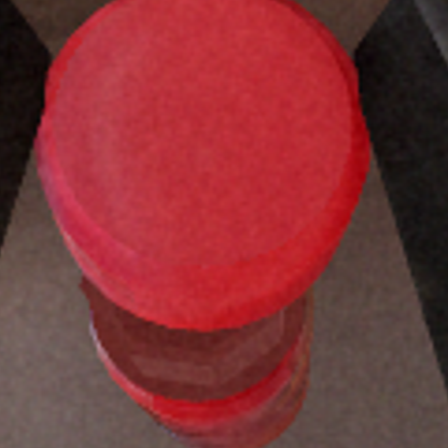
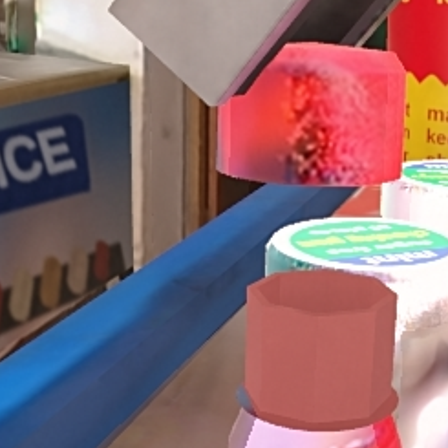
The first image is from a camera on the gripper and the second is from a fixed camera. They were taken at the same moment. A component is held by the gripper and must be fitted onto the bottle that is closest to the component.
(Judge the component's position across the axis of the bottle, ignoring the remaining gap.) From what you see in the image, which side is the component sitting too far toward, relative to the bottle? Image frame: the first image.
The right
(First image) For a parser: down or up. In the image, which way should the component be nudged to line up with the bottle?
down
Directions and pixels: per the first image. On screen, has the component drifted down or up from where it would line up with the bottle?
Up
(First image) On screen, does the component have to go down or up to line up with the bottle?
Down
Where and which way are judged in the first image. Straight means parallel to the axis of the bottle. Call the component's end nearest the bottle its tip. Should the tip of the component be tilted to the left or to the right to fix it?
The tip should be tilted to the right.
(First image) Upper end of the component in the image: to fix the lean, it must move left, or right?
left
